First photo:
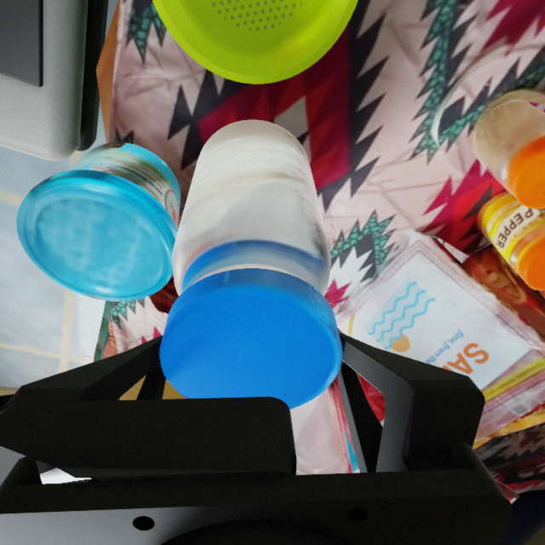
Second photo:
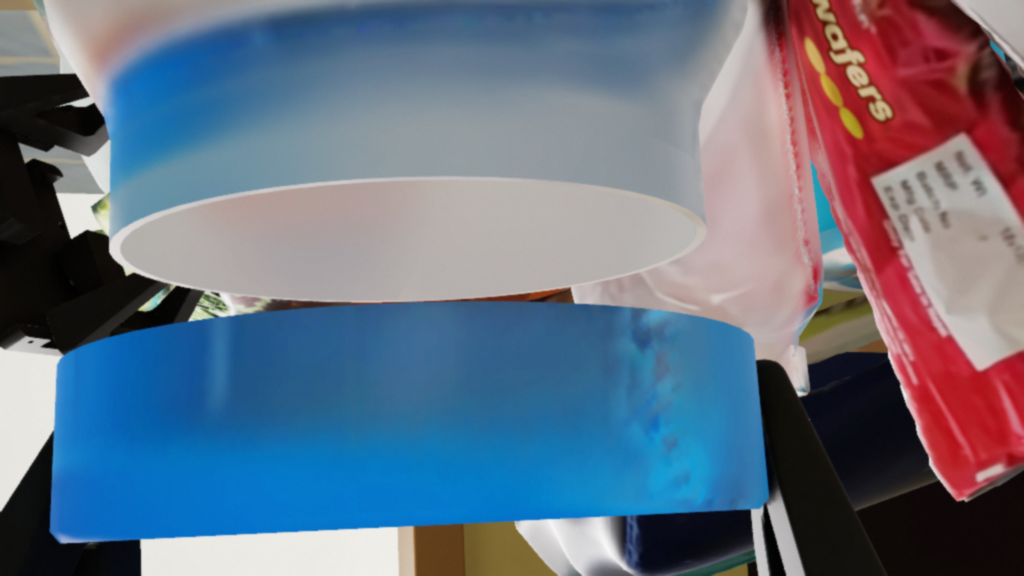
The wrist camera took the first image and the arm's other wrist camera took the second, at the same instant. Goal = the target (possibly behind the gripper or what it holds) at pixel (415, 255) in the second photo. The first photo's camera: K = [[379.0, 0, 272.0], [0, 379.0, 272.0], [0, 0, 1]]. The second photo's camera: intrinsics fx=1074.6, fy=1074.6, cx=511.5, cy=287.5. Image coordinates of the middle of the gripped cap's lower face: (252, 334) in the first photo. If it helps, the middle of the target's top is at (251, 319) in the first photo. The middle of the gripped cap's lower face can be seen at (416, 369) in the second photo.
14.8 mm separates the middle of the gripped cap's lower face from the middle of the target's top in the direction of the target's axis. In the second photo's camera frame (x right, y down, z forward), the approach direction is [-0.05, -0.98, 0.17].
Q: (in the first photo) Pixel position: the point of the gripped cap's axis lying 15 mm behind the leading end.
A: (252, 360)
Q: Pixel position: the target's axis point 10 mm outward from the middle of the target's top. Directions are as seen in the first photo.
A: (251, 334)
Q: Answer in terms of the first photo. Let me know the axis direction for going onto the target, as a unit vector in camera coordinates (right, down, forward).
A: [-0.03, -0.65, 0.76]
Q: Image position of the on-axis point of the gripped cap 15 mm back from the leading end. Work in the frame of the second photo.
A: (420, 498)
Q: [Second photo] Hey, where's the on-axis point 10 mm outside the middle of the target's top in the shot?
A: (418, 334)
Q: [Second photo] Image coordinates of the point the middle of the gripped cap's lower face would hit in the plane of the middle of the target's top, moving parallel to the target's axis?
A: (412, 246)
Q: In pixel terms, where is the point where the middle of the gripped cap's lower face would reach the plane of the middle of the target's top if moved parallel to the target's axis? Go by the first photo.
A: (252, 311)
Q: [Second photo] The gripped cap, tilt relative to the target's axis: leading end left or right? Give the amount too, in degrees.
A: 0 degrees
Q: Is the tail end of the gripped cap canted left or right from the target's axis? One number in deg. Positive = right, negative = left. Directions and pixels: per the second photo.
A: 0
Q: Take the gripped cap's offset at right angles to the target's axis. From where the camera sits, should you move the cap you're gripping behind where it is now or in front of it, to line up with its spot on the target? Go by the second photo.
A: Behind
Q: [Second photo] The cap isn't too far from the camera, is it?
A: No, it isn't.
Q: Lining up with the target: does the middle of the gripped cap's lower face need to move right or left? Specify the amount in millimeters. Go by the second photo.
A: right, 0.4 mm
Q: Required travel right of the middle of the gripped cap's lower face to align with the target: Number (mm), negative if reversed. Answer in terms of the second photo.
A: +0.4
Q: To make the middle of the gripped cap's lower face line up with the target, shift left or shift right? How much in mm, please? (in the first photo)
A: left, 0.5 mm
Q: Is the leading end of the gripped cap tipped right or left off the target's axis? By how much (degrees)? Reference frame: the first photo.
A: 0 degrees
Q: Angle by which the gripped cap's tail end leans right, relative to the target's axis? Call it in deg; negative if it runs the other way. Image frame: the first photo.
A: 0
